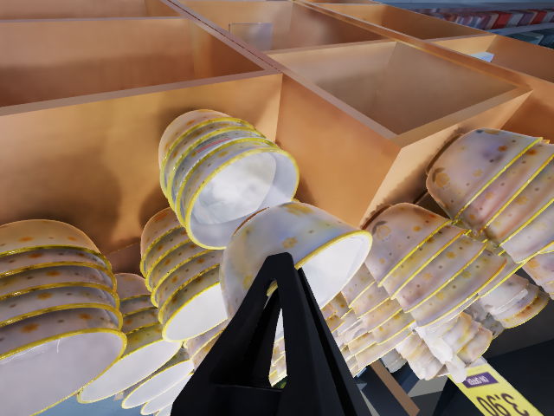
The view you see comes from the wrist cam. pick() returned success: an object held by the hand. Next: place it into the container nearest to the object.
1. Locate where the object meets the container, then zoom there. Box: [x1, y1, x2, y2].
[100, 50, 350, 300]
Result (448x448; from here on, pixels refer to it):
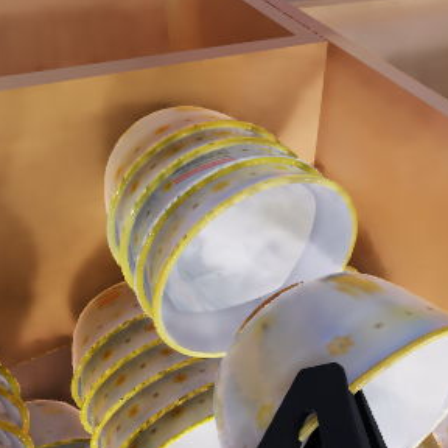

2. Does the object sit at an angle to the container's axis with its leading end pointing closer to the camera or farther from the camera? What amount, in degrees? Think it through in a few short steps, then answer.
If it were straight, the object would be seen about 62° from end-on
It's seen about 59° from end-on
Its back end leans 62 - 59 = 3° closer to the camera, so its leading end points farther from the camera
Answer: 3 degrees farther

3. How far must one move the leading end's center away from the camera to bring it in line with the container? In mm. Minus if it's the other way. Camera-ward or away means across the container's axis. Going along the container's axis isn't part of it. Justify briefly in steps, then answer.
Leading end at (287, 329), container at (267, 277)
Gap along the axis ≈ 34.1 mm
Pushed straight in, it lands at (251, 282)
Its miss has a component of 5.7 px closer to the camera
Scale that way ≈ 1.12 px/mm
Offset = 5.7 / 1.12 = 5.1 mm
Answer: 5.1
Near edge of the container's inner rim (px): (220, 214)
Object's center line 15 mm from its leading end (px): (305, 351)
